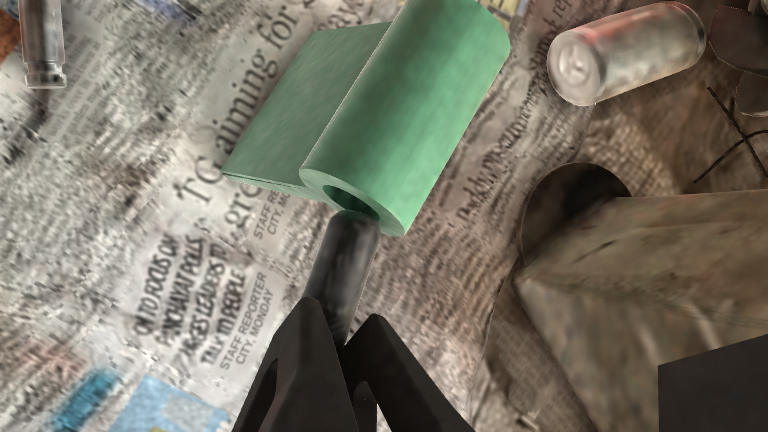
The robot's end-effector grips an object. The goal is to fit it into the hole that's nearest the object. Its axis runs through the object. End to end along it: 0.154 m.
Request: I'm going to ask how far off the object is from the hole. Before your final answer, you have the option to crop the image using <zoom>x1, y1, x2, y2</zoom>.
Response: <zoom>310, 150, 480, 320</zoom>
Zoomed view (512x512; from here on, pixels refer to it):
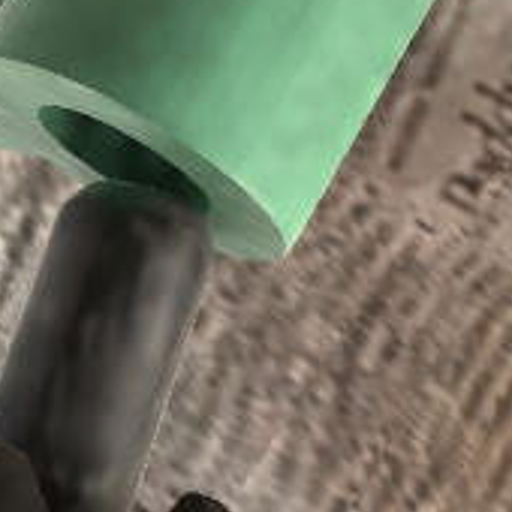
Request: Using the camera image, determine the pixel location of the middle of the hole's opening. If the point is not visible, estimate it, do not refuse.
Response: (124, 162)
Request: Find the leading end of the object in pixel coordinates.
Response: (145, 208)
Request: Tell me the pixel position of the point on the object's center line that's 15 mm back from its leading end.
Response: (84, 384)
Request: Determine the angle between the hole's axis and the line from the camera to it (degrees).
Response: 76°
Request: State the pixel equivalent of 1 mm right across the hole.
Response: 13.1
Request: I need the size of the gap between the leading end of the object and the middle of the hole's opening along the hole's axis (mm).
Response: 1 mm
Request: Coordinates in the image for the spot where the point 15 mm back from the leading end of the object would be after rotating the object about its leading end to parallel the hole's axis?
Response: (48, 372)
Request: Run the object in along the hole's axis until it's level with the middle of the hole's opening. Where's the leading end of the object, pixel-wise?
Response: (153, 195)
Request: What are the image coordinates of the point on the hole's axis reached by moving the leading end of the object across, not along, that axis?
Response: (116, 175)
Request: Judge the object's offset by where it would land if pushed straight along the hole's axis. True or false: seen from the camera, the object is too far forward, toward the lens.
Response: False
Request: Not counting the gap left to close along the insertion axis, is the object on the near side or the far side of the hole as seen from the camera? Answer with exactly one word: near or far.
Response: far
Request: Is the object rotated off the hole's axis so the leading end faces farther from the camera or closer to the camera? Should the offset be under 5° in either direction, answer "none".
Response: Farther
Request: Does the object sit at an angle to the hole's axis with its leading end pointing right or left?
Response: Left
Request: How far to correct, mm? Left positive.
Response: 3 mm
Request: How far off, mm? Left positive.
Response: -3 mm
